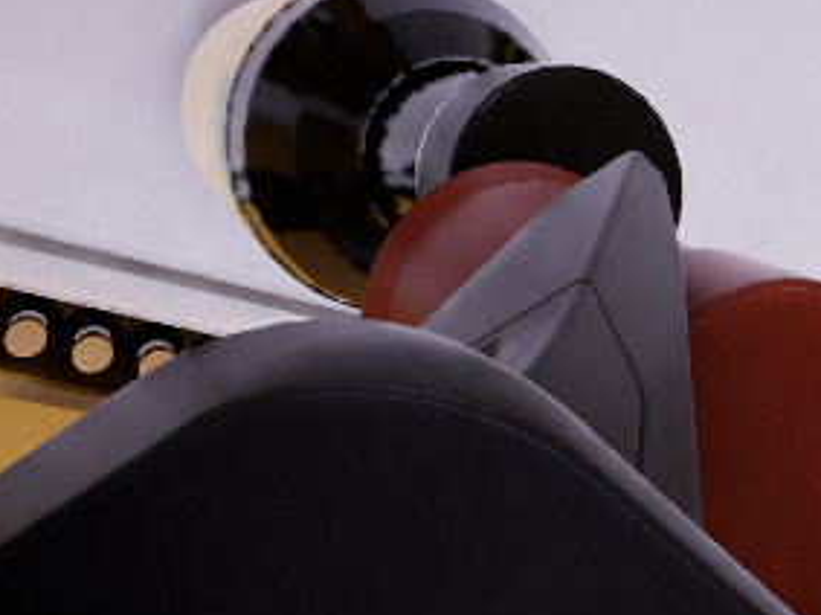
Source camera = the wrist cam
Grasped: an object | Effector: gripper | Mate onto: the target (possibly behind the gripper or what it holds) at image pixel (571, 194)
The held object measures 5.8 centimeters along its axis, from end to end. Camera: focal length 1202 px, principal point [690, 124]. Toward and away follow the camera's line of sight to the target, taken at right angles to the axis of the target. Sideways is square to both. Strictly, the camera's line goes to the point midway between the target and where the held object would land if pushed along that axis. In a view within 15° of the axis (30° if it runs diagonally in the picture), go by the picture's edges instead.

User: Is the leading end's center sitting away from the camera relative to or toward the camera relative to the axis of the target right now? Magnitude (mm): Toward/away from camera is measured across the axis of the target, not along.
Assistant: 2.2 mm toward
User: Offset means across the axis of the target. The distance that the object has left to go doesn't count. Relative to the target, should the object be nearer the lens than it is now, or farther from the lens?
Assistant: Farther
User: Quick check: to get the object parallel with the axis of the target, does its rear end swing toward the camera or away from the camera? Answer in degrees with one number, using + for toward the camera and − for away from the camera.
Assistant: +4
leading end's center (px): [516, 319]
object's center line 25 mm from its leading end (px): [606, 377]
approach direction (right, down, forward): [-0.44, -0.07, 0.89]
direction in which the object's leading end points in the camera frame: [-0.50, -0.10, 0.86]
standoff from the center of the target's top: 8.2 mm
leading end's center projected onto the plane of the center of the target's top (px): [496, 305]
